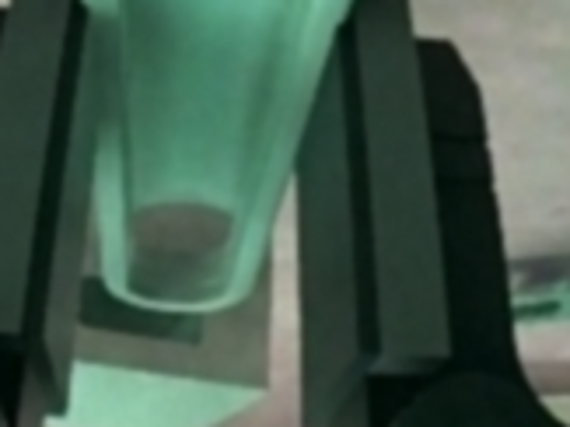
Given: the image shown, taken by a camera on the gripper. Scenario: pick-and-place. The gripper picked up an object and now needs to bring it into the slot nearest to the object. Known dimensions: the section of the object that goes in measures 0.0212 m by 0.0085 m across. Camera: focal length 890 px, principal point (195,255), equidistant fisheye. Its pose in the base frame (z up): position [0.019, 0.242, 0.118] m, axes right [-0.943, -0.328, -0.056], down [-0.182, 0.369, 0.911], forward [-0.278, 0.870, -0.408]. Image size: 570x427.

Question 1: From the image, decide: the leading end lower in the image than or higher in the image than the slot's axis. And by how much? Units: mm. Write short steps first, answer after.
Leading end at (175,286), slot at (142,310)
Gap along the axis ≈ 20.3 mm
Pushed straight in, it lands at (139,327)
Its miss has a component of 16.9 px toward the bottom of the picture
Scale that way ≈ 5.53 px/mm
Offset = 16.9 / 5.53 = 3.1 mm
Final answer: lower, 3.1 mm
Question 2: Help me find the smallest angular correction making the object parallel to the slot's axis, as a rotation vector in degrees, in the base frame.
[-1, 0, -15]
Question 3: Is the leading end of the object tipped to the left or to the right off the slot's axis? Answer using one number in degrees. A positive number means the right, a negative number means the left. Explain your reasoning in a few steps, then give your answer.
Leading end at (175,286)
50 mm back along its center line: (199,94)
If it were straight, that would be at (326,121)
The difference has a component of 121.4 px to the left
At about 9.27 px/mm, that's 121.4 / 9.27 = 13.1 mm
Its rear end leans asin(13.1 / 50) = 15° that way, so its leading end points to the right
Final answer: 15
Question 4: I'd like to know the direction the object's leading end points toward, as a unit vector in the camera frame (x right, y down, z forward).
[-0.07, 0.42, 0.91]
